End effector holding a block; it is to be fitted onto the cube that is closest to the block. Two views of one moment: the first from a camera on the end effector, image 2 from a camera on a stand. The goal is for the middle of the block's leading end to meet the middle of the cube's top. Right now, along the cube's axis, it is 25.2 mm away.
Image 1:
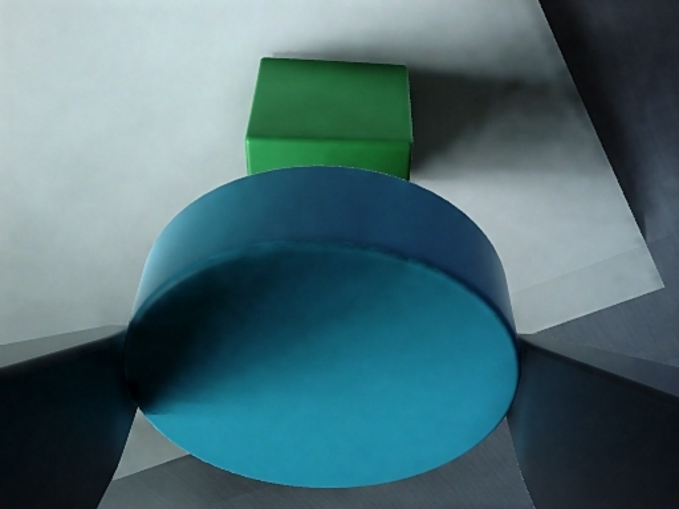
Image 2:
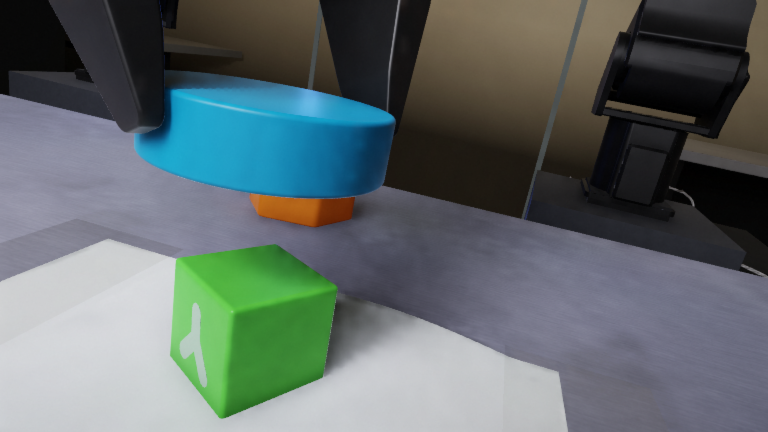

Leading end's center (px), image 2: (266, 161)
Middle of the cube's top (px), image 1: (328, 206)
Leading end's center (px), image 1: (325, 306)
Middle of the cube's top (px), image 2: (257, 271)
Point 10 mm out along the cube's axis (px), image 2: (262, 230)
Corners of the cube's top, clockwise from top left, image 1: (242, 136), (415, 142), (402, 267), (252, 262)
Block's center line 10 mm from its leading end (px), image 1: (322, 361)
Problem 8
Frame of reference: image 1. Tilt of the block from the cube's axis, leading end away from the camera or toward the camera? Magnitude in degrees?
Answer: 0°
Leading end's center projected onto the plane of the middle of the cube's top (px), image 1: (331, 196)
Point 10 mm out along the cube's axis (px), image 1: (325, 246)
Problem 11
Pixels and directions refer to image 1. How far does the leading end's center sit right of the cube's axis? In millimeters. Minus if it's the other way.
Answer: 0.4
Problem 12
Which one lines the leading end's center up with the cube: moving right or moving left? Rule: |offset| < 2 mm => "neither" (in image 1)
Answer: neither
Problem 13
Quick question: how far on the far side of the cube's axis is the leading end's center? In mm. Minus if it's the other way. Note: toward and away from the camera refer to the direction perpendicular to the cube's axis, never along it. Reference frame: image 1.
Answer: -2.3
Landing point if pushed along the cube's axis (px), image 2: (254, 267)
